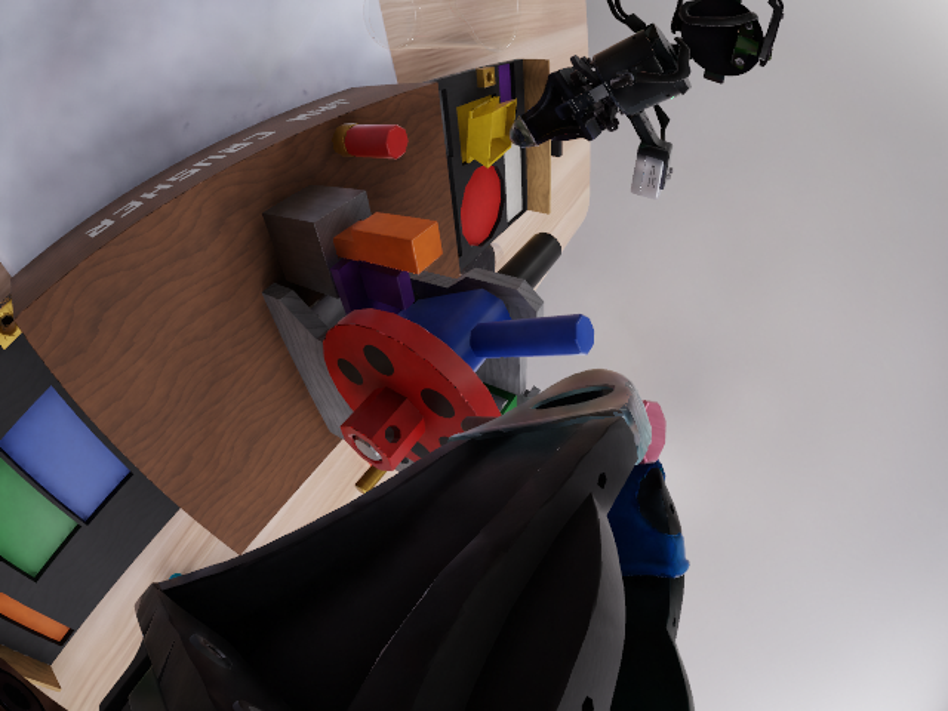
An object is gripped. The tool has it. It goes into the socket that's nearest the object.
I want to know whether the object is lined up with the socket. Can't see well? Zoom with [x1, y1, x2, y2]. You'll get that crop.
[340, 340, 500, 500]
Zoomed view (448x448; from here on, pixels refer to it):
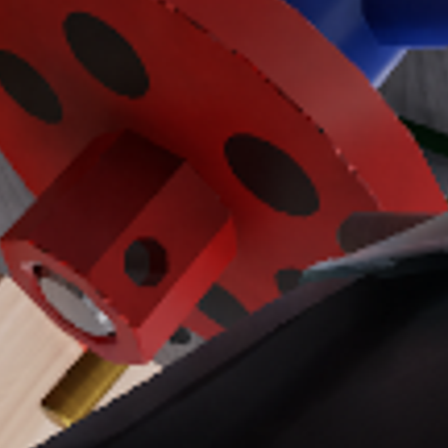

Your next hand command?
Swing the object's rear end 5 degrees up in the image, pivoting on its leading end. Move the object 0.13 cm down in the image and 0.71 cm towards the camera. Then slide it straight in.
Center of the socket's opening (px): (146, 262)
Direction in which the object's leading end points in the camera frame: [-0.63, 0.09, 0.77]
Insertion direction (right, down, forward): [-0.63, 0.18, 0.75]
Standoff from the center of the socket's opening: 2.93 cm
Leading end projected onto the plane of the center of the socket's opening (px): (197, 247)
